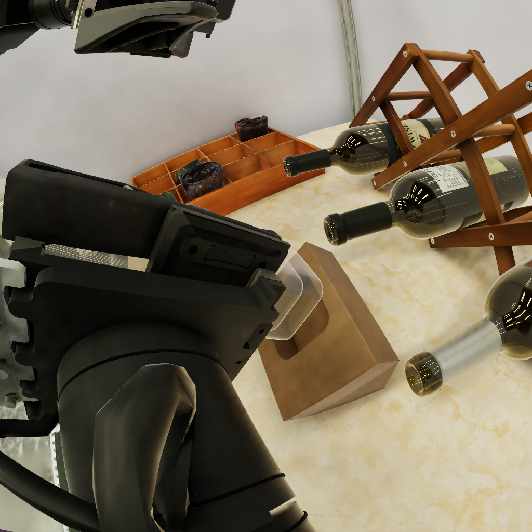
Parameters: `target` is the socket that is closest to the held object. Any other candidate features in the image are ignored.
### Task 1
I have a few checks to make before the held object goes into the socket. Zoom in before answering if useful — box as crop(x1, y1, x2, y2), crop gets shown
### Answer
crop(200, 160, 410, 370)
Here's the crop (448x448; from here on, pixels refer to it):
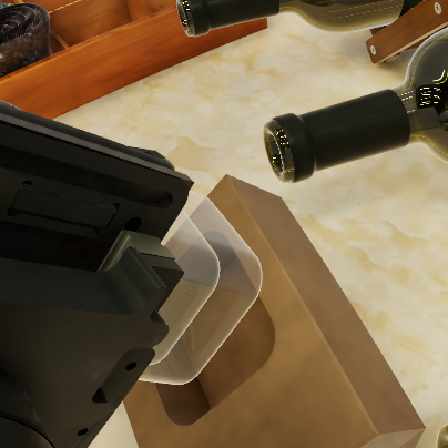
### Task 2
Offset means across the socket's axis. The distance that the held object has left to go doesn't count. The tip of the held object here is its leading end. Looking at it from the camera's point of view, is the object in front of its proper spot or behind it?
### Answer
front
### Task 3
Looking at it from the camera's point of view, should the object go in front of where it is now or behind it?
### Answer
behind
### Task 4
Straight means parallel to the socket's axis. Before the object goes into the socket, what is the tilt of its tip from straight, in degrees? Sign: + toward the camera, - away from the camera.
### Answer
+4°
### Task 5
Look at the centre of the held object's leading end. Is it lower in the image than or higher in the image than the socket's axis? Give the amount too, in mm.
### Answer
higher, 13.9 mm
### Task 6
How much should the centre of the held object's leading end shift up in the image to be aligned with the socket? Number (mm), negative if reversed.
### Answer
-13.9
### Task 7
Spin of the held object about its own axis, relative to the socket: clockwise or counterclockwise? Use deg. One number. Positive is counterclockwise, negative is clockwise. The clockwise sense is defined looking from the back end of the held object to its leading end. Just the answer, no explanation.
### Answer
10
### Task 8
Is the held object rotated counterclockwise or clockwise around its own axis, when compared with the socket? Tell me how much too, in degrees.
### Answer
counterclockwise, 10 degrees
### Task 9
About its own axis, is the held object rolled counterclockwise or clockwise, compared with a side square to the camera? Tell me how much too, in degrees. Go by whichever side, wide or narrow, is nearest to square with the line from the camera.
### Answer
clockwise, 31 degrees
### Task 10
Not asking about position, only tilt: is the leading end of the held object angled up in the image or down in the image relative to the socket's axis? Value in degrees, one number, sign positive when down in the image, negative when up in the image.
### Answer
2
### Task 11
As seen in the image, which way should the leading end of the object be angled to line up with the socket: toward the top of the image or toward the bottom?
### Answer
top
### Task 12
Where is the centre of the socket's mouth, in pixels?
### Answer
(196, 328)
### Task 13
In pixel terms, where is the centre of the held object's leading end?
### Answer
(196, 289)
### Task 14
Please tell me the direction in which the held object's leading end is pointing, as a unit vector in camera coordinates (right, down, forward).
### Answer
[0.80, 0.25, 0.54]
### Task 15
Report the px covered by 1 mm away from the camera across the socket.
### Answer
1.9
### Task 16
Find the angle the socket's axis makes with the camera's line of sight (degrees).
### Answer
46 degrees
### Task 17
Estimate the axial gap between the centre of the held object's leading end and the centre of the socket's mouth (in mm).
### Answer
5.3 mm
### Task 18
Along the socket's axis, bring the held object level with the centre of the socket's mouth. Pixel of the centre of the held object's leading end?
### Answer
(206, 291)
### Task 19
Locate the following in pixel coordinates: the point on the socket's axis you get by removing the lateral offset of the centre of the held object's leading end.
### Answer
(186, 326)
